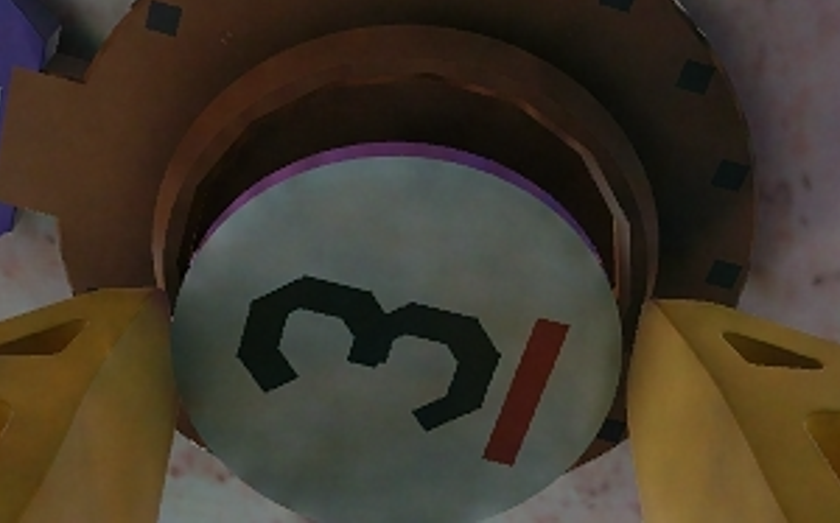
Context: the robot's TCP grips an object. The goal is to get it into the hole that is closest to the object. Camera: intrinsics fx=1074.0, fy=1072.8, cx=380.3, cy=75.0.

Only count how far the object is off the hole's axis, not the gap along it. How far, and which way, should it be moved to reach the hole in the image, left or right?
0.8 mm right
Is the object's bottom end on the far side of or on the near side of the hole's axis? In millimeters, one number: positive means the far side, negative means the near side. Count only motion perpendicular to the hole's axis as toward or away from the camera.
2.1
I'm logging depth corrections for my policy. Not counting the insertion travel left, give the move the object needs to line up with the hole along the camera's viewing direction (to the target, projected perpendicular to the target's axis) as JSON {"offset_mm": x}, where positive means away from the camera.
{"offset_mm": -2.1}
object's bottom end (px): (395, 338)
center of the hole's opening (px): (404, 281)
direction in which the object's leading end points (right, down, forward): [0.02, -0.37, 0.93]
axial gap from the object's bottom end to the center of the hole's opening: 6.0 mm
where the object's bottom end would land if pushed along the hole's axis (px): (396, 300)
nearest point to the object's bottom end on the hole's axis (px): (404, 318)
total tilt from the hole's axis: 1°
